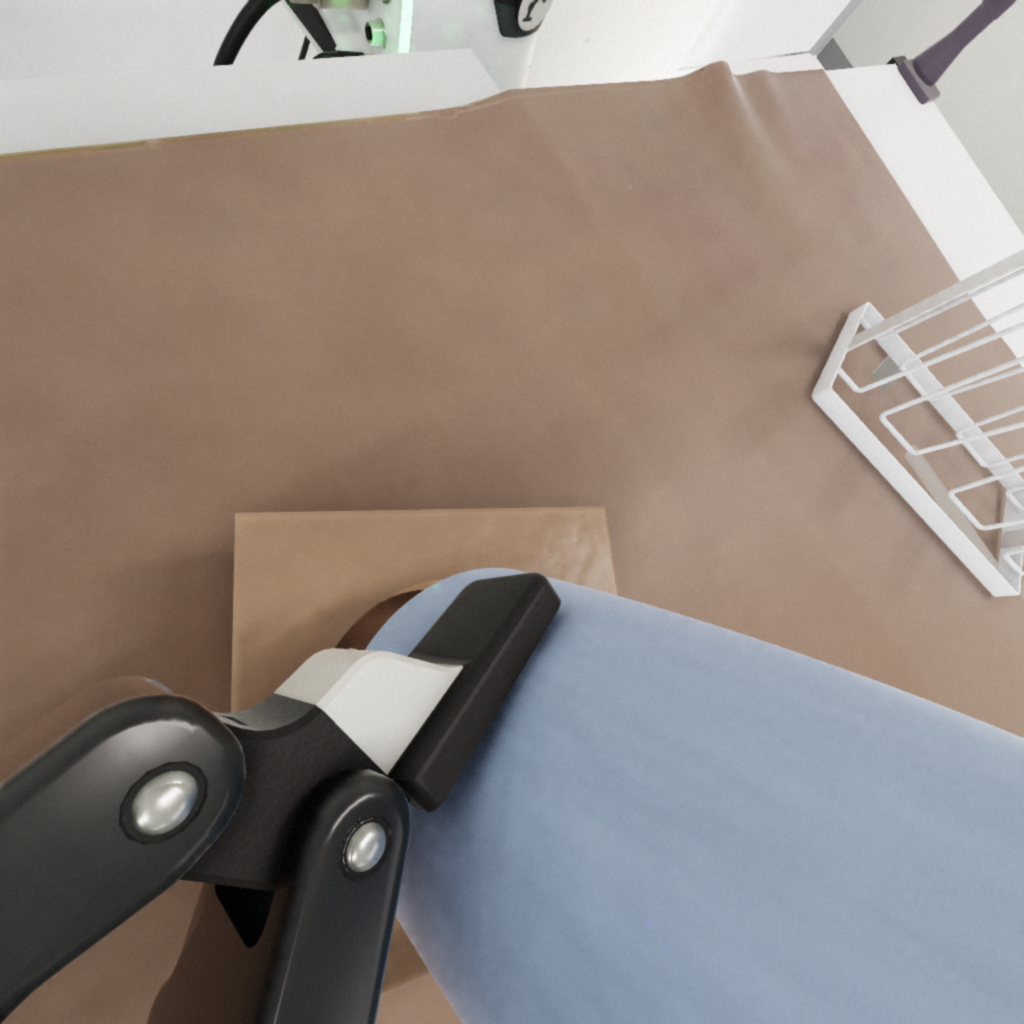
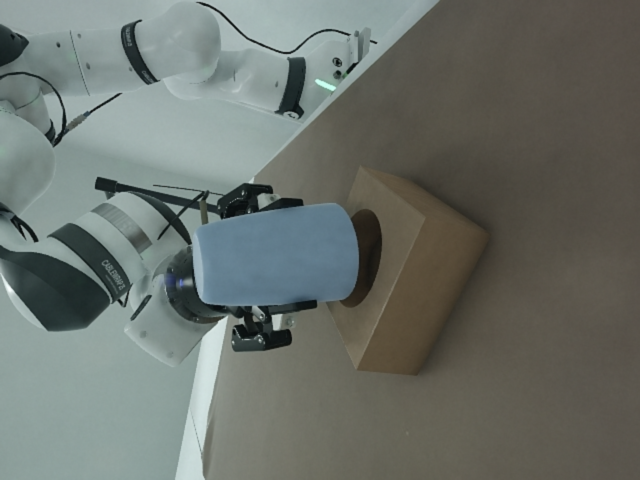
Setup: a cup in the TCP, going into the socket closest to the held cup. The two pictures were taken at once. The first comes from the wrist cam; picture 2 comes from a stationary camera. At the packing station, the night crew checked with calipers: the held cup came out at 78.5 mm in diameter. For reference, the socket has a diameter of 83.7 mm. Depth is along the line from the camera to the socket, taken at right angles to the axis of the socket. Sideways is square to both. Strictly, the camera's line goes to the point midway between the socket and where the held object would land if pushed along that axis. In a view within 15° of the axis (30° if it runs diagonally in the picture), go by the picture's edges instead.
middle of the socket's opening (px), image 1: [456, 717]
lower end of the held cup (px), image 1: [486, 715]
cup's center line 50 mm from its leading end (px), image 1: [631, 816]
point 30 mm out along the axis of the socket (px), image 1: [488, 736]
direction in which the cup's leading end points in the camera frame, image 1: [-0.55, 0.03, 0.83]
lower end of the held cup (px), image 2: [334, 251]
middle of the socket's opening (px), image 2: [355, 257]
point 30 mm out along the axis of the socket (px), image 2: [322, 250]
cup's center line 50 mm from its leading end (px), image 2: [276, 257]
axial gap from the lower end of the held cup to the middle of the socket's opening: 0.021 m
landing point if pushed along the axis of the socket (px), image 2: [357, 256]
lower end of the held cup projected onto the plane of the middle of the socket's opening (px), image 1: [464, 704]

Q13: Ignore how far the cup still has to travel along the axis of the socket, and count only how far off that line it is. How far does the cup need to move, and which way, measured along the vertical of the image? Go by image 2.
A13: 2 mm toward the bottom

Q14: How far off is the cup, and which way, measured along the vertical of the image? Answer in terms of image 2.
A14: 2 mm toward the top

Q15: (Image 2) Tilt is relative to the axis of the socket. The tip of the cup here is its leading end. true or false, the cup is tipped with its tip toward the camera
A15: false

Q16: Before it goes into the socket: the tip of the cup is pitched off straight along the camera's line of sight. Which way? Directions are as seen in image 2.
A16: Away from the lens

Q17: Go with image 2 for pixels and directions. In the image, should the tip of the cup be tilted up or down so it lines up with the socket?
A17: down

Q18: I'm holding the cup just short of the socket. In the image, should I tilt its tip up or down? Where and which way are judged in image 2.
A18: Down

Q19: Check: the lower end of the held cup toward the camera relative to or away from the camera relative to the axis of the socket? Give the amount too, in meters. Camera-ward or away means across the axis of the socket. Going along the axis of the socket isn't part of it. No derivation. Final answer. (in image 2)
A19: toward, 0.004 m

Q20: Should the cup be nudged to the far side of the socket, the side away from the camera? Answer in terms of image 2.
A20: Yes
